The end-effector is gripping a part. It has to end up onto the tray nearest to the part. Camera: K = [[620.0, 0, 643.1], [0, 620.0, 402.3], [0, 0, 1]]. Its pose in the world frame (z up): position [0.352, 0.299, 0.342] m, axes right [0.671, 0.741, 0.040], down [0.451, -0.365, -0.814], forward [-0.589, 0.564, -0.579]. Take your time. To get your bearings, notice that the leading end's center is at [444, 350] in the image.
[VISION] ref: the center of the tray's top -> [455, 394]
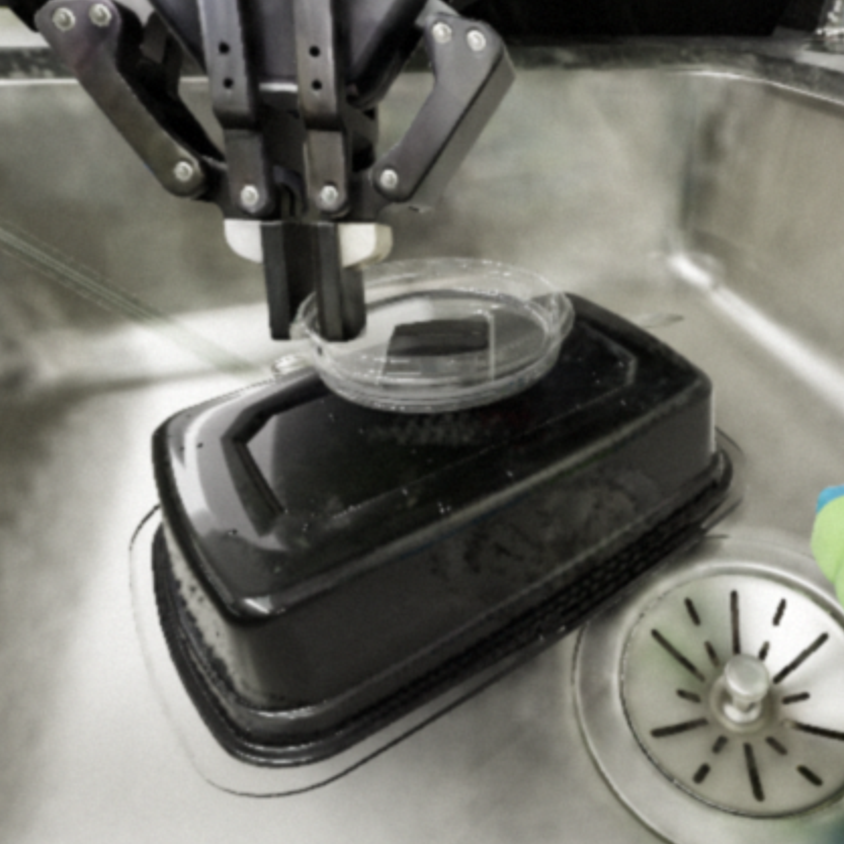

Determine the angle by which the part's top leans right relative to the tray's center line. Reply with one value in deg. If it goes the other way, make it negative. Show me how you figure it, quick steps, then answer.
Leading end at [444, 350]
10 mm back along its center line: [441, 324]
If it were straight, that would be at [440, 325]
The difference has a component of 0.9 px right
At about 3.05 px/mm, that's 0.9 / 3.05 = 0.3 mm
Its top leans asin(0.3 / 10) = 2° that way, so its leading end points left
Answer: 2
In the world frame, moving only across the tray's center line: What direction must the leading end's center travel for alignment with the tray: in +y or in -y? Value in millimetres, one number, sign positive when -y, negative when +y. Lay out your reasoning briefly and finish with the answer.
Move right ≈ 1.3 mm, along [0.39, 0.92, 0.00]
Move away from the camera ≈ -0.3 mm, along [-0.92, 0.39, 0.00]
y: 1.3 × 0.92 + -0.3 × 0.39 = 1.1 mm
Answer: -1.1
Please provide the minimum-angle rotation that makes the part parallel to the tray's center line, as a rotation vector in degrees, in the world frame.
[3, 2, 0]
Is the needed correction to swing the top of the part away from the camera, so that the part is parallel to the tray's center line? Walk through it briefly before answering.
If it were straight, the part would be seen about 60° from end-on
It's seen about 63° from end-on
Its top leans 63 - 60 = 3° away from the camera, so its leading end points toward the camera
Answer: No
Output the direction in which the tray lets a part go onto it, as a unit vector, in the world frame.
[0.00, 0.00, -1.00]
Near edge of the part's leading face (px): [454, 411]
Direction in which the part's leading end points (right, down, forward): [-0.06, 0.84, 0.54]
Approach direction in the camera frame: [-0.04, 0.81, 0.58]
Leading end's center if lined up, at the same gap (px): [448, 350]
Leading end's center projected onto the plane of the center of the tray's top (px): [452, 394]
